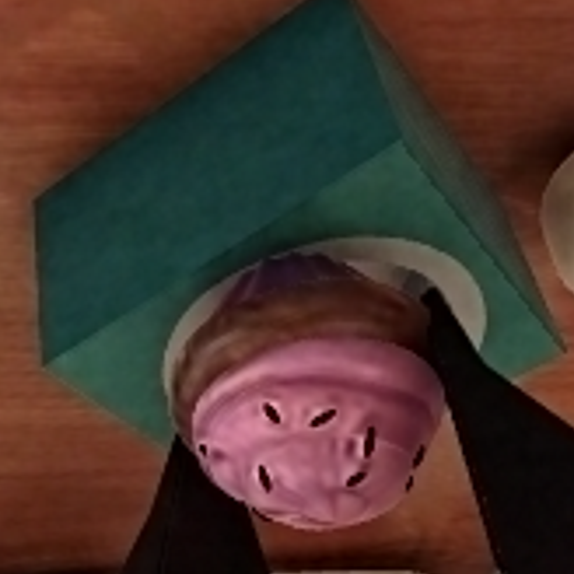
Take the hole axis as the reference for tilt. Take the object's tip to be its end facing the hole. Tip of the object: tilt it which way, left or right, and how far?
2° to the left
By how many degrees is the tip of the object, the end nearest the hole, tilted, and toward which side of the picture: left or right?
2° to the right
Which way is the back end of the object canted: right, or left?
It's canted left.
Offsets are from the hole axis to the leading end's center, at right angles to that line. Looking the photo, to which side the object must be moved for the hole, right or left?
Right
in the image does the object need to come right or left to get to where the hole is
right
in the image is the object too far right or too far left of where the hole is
too far left
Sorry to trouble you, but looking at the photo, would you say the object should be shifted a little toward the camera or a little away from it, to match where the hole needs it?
away
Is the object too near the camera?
Yes
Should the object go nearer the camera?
No
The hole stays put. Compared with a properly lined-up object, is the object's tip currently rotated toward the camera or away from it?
The tip is rotated 2° away from the camera.
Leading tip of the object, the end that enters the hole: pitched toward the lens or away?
Away
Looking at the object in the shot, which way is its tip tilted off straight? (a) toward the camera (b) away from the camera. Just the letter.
b
